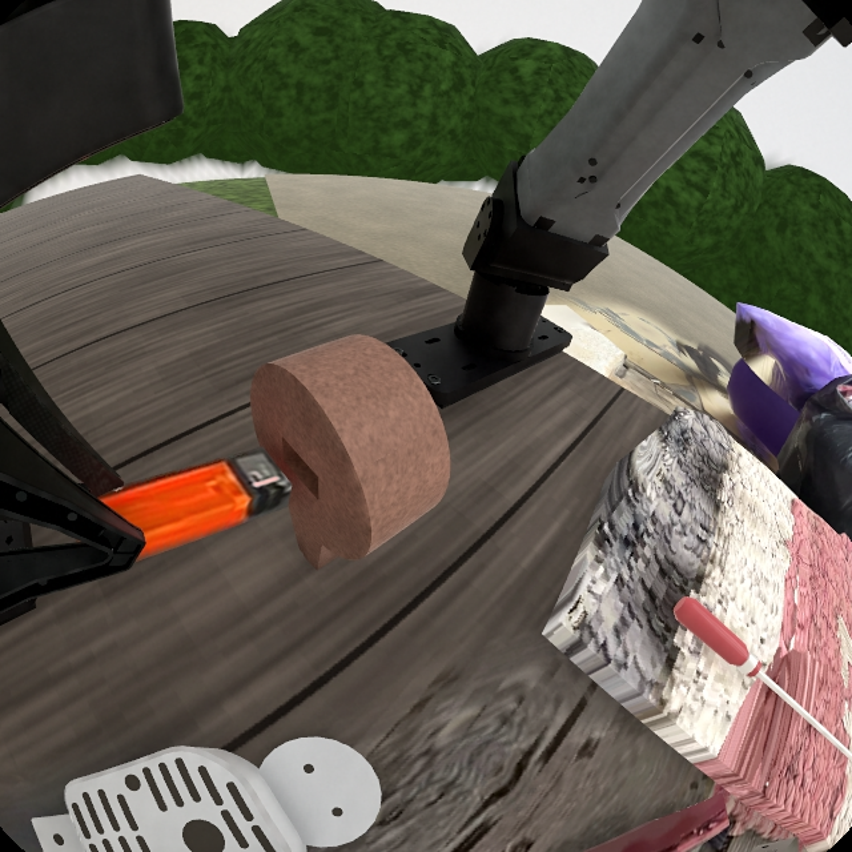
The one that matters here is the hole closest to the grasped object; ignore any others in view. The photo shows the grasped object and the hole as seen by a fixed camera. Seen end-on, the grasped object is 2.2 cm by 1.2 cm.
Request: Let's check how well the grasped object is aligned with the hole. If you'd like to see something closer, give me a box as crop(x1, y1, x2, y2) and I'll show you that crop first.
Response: crop(110, 350, 360, 600)
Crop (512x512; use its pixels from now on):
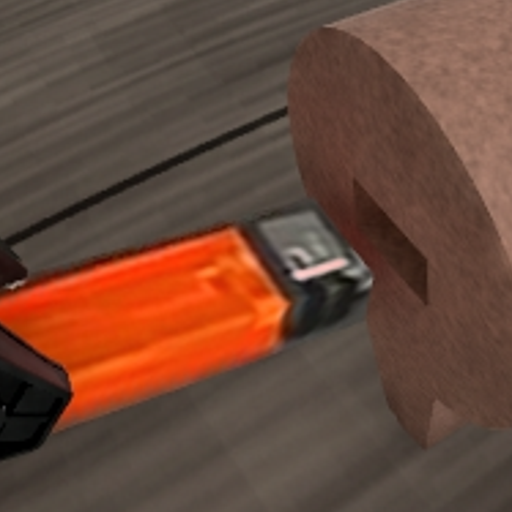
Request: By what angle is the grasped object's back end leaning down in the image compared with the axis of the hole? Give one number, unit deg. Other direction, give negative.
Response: -9
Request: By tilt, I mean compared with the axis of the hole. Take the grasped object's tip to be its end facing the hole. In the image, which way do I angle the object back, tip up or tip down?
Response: Tip up
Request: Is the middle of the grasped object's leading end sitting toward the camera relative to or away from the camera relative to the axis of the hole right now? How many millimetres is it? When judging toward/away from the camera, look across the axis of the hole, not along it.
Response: Away, 15.9 mm
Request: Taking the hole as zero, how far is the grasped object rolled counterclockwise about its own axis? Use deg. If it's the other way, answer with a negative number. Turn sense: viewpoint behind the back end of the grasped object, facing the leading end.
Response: -1
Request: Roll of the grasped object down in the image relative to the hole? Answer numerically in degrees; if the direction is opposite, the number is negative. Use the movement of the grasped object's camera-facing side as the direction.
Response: 1
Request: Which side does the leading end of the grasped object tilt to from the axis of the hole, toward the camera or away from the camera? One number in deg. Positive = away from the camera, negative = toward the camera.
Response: 10
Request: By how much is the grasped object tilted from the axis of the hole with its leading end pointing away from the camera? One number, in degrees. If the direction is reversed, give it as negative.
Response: 10
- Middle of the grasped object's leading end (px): x=337, y=258
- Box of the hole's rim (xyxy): [352, 175, 428, 308]
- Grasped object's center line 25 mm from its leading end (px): x=216, y=296
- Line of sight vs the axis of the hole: 70 deg
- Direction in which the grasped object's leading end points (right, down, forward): [0.63, -0.20, 0.75]
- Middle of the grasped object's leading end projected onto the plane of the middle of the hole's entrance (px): x=360, y=246
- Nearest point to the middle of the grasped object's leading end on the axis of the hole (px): x=364, y=254
